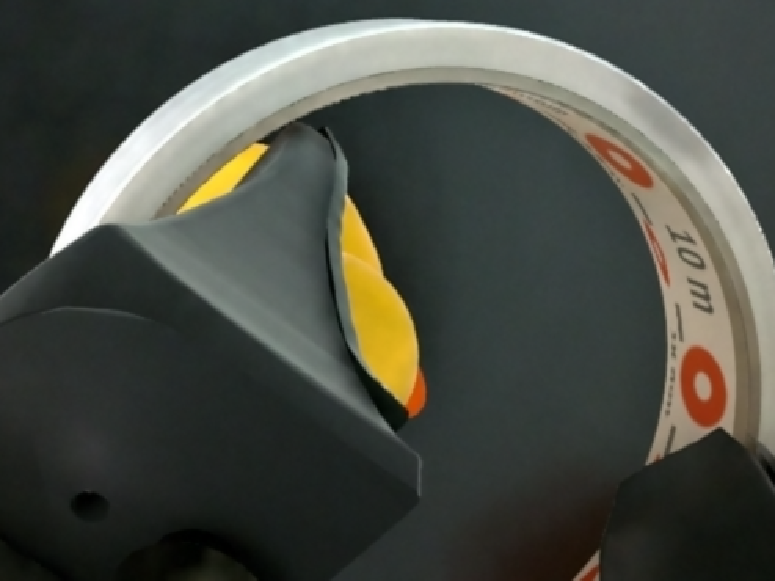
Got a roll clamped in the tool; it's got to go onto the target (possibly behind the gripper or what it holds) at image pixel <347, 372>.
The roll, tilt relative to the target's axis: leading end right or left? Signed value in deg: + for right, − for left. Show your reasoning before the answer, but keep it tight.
Leading end at (390, 382)
10 mm back along its center line: (416, 409)
If it were straight, that would be at (419, 405)
The difference has a component of 3.4 px left
At about 8.1 px/mm, that's 3.4 / 8.1 = 0.4 mm
Its tail end leans asin(0.4 / 10) = 2° that way, so its leading end points right
Final answer: 2
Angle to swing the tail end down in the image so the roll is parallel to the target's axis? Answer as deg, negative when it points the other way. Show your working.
Leading end at (390, 382)
10 mm back along its center line: (416, 409)
If it were straight, that would be at (419, 405)
The difference has a component of 4.5 px down in the image
At about 8.51 px/mm, that's 4.5 / 8.51 = 0.5 mm
Its tail end leans asin(0.5 / 10) = 3° that way, so its leading end points up in the image
Final answer: -3
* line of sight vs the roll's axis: 25°
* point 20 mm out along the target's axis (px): (403, 417)
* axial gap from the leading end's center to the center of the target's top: 6.2 mm
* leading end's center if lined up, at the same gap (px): (363, 384)
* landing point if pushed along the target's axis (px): (373, 369)
